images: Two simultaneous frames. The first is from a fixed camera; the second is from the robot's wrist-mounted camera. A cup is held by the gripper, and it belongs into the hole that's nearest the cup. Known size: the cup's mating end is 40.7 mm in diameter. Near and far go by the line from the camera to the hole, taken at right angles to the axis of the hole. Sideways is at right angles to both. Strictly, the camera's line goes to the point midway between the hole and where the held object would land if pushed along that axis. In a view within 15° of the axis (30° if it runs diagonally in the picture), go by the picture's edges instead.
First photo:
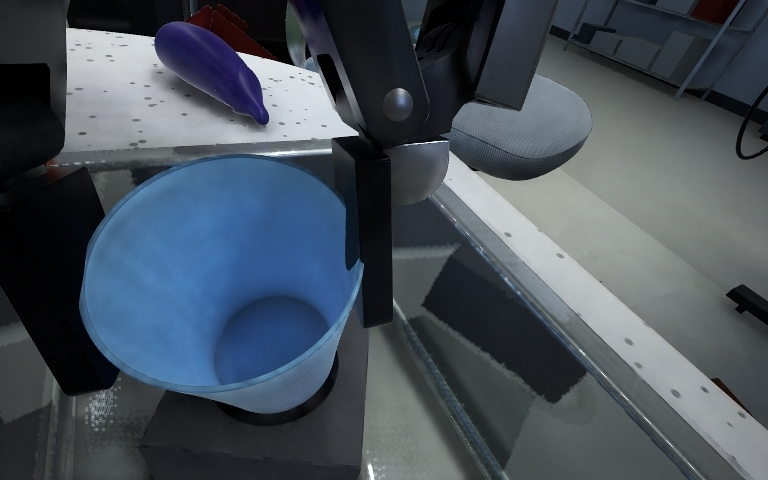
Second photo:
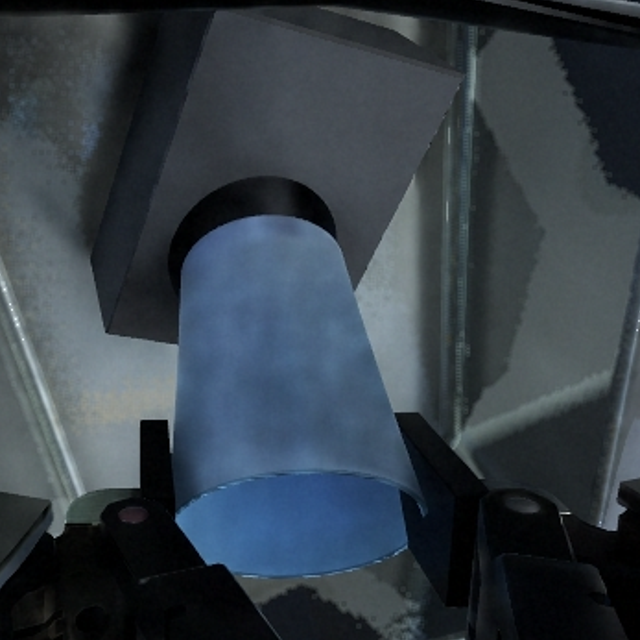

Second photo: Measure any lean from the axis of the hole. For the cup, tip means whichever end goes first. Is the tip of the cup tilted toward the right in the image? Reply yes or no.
yes
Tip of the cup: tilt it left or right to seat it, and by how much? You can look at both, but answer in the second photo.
Left by 16°
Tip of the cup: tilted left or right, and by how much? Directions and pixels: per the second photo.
Right by 16°
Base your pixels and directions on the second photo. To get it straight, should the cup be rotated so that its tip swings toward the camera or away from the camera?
Away from the camera
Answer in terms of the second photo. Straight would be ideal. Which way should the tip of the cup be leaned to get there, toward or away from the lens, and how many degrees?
Away from the lens, 11°
